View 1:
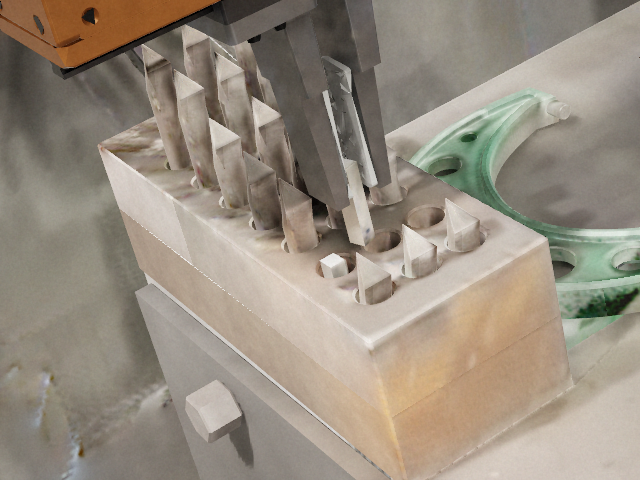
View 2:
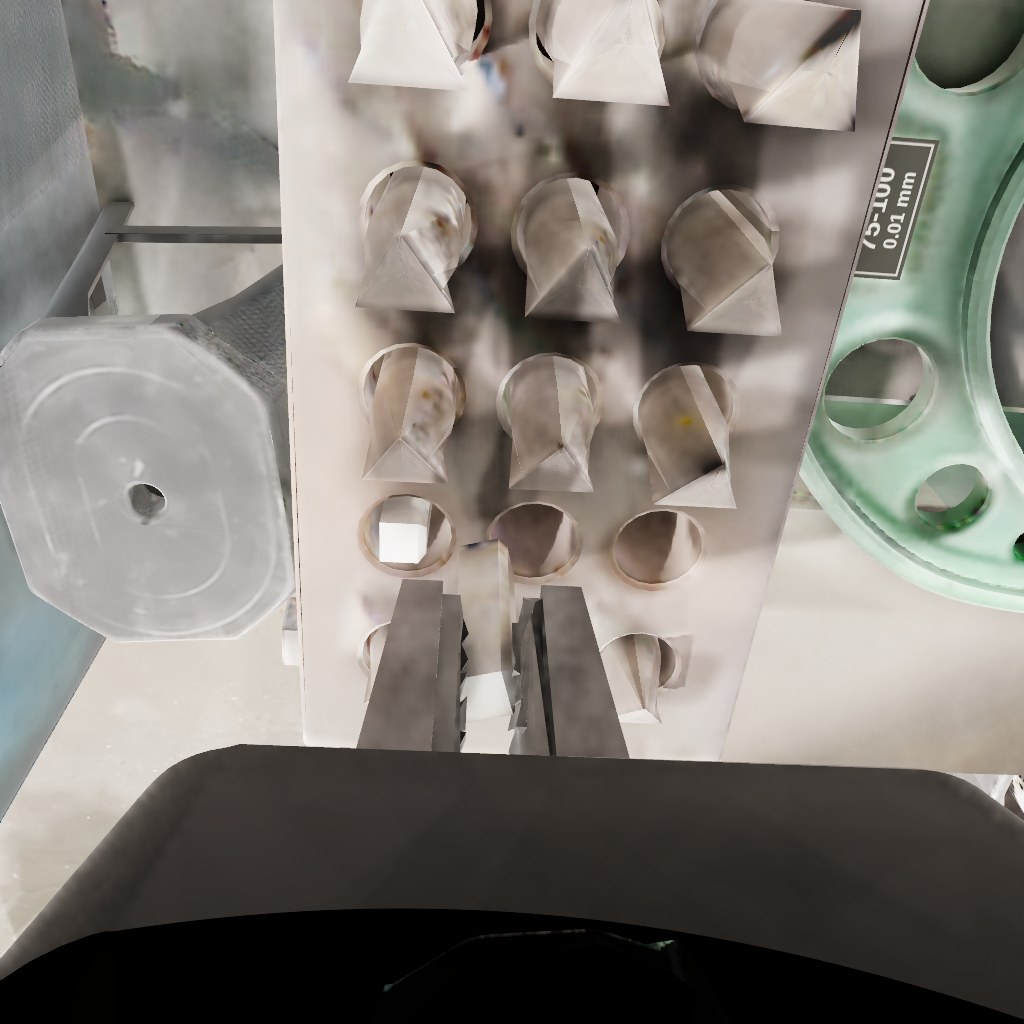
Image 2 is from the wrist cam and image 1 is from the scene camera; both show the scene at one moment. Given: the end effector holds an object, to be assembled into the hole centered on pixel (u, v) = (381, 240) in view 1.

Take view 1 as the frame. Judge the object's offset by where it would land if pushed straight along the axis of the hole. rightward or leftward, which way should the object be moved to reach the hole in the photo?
rightward
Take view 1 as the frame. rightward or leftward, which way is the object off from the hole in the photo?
leftward
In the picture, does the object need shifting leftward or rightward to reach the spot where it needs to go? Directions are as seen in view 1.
It needs shifting rightward.
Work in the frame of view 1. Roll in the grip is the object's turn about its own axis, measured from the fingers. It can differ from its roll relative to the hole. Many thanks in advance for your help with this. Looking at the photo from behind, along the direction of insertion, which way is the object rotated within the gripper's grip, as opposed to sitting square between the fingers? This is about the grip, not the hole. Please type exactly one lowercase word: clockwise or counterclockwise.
counterclockwise
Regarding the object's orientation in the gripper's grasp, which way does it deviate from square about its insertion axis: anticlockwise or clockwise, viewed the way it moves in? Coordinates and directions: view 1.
Anticlockwise
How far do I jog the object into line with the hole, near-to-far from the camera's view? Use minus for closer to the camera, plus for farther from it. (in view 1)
+3 mm
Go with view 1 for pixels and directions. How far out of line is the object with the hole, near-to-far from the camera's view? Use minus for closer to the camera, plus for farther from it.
-3 mm
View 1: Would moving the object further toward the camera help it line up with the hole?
No
